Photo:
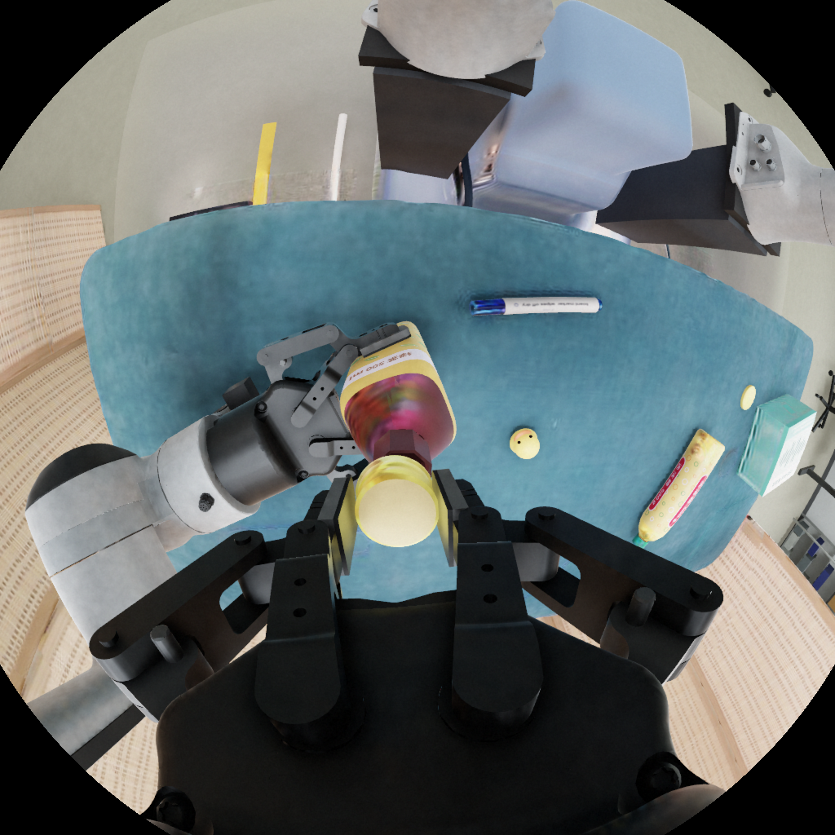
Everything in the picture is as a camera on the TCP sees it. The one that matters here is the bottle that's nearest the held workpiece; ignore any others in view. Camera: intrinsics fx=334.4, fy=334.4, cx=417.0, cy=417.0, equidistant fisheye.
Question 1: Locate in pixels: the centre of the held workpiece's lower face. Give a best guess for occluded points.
(394, 491)

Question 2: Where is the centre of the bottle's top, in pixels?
(402, 475)

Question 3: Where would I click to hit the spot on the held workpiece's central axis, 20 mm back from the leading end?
(395, 511)

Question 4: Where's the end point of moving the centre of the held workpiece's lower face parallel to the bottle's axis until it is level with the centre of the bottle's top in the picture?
(394, 480)

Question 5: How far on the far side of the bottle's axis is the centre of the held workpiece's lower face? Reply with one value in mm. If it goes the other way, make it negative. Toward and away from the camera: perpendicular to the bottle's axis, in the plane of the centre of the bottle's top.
3

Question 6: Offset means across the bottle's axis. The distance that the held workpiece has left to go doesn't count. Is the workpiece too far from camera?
Yes

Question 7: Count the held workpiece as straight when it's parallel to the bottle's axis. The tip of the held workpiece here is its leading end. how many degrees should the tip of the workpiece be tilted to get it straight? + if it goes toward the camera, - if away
+17°

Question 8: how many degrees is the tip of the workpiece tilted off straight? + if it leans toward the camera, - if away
-17°
